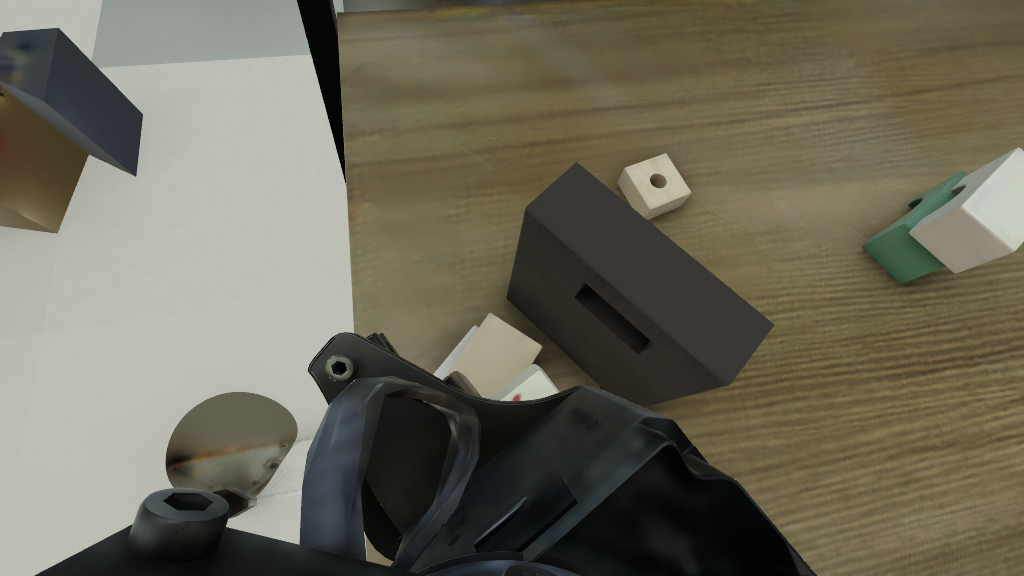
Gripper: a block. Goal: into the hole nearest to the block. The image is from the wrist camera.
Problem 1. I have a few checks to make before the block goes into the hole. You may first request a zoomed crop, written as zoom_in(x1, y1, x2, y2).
zoom_in(480, 240, 730, 490)
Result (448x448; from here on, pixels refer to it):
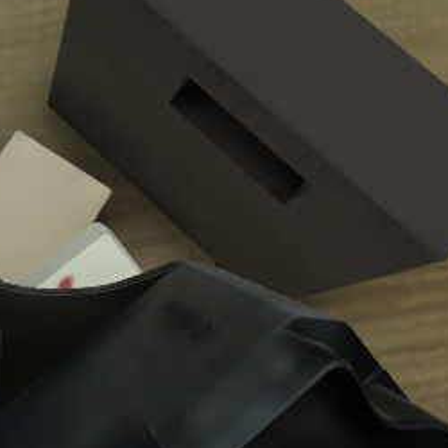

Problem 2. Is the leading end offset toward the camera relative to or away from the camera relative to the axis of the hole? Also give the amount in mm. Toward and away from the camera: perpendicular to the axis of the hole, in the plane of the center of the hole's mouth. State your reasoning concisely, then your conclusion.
Leading end at (153, 284), hole at (236, 142)
Gap along the axis ≈ 34.4 mm
Pushed straight in, it lands at (267, 155)
Its miss has a component of 9.7 px toward the camera
Scale that way ≈ 2.04 px/mm
Offset = 9.7 / 2.04 = 4.8 mm
Answer: Toward, 4.8 mm

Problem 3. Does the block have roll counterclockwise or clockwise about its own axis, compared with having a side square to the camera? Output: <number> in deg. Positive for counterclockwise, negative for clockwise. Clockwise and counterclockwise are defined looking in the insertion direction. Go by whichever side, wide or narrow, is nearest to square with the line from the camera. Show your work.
Across its leading end, its midline runs from (102, 221) to (204, 346)
Square to the camera, that would run from (101, 222) to (208, 349)
So it's rolled about 14° clockwise
Answer: -14

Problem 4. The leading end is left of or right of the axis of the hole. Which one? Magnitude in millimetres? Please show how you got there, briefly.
Leading end at (153, 284), hole at (236, 142)
Gap along the axis ≈ 34.4 mm
Pushed straight in, it lands at (267, 155)
Its miss has a component of 31.6 px right
Scale that way ≈ 5.13 px/mm
Offset = 31.6 / 5.13 = 6.2 mm
Answer: Right, 6.2 mm

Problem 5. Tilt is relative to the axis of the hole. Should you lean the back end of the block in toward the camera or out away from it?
toward

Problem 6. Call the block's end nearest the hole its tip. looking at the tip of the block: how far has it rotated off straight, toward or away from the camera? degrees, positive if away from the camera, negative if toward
-11°

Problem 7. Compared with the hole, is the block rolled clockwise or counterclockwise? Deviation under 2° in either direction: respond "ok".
Clockwise

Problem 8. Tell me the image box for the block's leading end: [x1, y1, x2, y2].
[97, 218, 215, 357]

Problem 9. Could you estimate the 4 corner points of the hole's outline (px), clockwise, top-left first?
(187, 75), (314, 187), (283, 205), (168, 102)

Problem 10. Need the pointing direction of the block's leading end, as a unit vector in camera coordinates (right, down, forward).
[0.77, -0.63, 0.10]
